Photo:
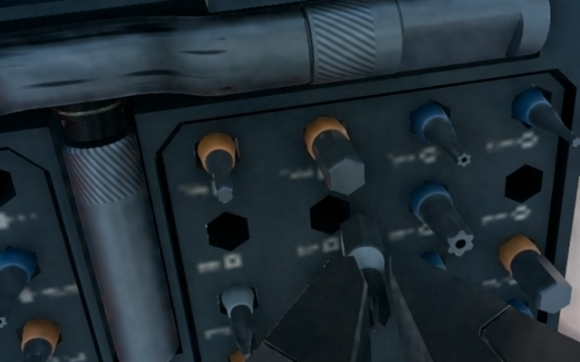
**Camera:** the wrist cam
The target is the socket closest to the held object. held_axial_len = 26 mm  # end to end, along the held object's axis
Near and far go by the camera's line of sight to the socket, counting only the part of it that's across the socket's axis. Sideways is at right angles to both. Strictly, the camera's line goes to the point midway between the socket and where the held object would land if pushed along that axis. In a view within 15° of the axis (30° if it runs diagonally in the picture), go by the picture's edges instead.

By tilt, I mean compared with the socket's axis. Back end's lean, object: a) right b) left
b
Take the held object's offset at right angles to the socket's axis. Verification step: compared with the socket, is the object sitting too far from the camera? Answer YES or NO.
YES
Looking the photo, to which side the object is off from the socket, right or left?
Right
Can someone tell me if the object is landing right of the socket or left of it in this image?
It's landing right of it.
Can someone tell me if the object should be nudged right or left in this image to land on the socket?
It should be nudged left.
